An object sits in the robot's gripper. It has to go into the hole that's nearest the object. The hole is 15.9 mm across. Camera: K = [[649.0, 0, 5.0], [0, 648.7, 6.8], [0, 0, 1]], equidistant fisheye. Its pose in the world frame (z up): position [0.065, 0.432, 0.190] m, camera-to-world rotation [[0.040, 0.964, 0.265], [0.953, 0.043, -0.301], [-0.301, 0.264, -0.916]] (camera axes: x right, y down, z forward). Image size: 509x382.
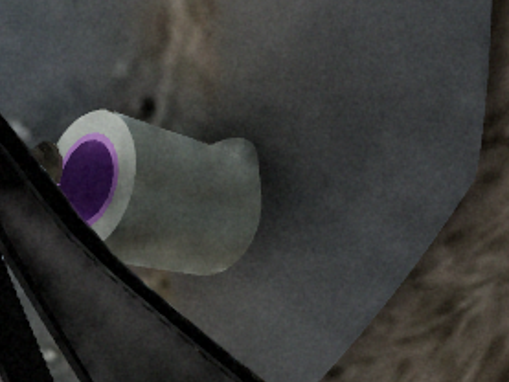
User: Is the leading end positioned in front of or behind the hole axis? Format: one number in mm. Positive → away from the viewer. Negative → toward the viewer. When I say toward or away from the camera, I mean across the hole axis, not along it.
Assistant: -3.4
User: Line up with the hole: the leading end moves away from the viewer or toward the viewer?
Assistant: away
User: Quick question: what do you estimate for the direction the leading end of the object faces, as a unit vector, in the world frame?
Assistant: [0.47, 0.68, -0.56]
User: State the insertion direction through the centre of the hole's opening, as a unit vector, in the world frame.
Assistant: [0.48, 0.68, -0.55]
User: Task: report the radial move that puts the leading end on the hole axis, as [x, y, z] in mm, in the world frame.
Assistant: [0.8, -2.4, -2.2]
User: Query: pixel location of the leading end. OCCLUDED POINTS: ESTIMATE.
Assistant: [50, 172]
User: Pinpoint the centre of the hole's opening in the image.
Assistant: [84, 180]
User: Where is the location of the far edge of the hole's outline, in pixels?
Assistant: [61, 174]
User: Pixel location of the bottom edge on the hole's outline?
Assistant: [73, 221]
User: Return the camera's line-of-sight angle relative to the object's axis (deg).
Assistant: 56°
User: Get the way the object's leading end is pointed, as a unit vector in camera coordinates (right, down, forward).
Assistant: [0.84, 0.34, 0.43]
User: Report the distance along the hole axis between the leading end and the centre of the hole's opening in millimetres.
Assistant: 10.2 mm
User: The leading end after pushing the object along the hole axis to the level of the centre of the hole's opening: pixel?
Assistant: [95, 184]
